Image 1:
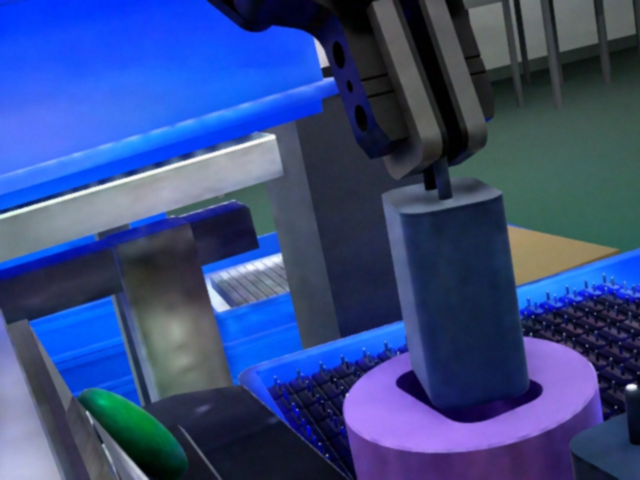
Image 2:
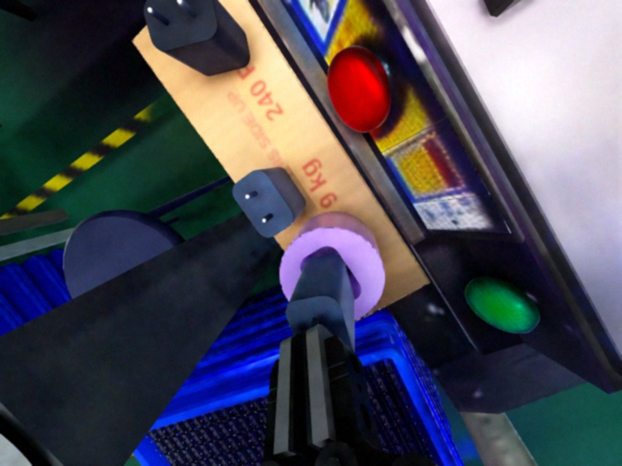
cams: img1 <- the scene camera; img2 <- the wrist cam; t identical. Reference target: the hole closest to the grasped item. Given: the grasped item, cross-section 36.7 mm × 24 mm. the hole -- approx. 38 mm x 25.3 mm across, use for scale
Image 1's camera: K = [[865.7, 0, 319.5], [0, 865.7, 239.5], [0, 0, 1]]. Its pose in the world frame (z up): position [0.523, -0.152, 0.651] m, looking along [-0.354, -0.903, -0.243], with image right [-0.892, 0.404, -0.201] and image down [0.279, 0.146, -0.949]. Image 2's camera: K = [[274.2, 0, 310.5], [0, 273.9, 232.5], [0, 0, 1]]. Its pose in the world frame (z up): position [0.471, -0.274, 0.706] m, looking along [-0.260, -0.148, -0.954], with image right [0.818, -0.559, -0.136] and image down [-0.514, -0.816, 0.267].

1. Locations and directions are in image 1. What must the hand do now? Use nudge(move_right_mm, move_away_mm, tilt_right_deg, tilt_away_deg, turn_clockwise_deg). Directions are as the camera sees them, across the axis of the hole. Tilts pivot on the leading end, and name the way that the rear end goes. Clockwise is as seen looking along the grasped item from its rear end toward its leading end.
nudge(-0.8, -2.6, -1, -2, -19)
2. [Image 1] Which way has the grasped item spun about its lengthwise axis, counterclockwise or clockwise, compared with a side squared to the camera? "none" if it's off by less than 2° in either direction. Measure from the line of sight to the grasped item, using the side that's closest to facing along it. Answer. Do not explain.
counterclockwise
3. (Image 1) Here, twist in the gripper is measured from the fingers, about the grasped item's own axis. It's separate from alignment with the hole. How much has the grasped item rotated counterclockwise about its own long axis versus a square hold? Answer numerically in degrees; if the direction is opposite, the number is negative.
-16
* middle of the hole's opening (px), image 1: [465, 385]
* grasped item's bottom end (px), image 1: [467, 377]
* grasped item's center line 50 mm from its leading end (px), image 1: [436, 184]
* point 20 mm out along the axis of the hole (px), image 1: [452, 310]
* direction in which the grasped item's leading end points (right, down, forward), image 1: [0.18, 0.96, 0.22]
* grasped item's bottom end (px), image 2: [329, 283]
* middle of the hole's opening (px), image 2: [330, 278]
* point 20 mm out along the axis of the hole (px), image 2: [328, 294]
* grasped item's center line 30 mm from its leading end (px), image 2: [324, 311]
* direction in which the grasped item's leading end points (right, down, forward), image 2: [0.15, -0.30, 0.94]
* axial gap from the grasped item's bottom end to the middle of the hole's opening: 0.7 mm
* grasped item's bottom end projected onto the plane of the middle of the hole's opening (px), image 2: [329, 282]
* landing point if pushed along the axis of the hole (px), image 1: [468, 380]
